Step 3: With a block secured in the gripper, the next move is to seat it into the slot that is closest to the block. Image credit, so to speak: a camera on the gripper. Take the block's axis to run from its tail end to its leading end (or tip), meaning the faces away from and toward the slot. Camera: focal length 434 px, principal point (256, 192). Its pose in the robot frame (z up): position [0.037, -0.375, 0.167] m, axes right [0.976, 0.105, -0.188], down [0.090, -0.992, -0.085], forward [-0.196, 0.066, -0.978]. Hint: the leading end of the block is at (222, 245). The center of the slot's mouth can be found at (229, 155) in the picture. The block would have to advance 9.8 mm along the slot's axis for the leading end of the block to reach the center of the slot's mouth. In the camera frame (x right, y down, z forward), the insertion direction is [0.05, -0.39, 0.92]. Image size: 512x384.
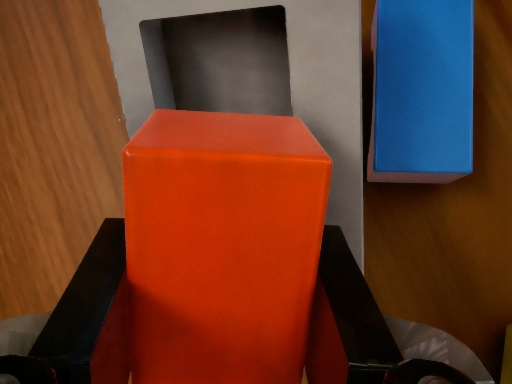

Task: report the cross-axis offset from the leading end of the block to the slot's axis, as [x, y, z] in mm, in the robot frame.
[0.9, 15.9, 8.1]
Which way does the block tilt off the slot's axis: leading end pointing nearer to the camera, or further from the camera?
Further
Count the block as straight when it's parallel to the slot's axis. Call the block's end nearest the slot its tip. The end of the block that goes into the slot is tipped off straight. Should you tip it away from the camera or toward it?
toward
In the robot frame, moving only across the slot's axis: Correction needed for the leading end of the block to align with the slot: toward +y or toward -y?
+y
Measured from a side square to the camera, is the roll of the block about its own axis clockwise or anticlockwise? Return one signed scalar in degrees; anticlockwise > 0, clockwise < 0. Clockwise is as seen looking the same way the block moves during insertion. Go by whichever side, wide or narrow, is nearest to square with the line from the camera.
-1
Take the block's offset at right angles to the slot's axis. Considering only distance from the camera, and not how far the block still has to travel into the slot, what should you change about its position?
Move it closer to the camera
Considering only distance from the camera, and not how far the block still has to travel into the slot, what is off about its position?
It is too far from the camera
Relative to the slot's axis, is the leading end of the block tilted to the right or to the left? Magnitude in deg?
Left, 5°
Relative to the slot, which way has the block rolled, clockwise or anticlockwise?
Clockwise
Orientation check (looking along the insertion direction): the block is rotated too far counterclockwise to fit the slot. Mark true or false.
False
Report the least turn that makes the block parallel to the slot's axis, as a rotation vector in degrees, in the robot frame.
[2, -5, -3]
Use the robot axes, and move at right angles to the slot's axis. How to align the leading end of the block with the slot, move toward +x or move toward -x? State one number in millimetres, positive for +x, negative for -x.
1
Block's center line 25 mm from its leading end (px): (220, 315)
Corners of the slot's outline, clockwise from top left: (137, 20), (285, 4), (303, 264), (187, 272)
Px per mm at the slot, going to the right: 4.4
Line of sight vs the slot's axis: 19°
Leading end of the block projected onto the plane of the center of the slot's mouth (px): (227, 225)
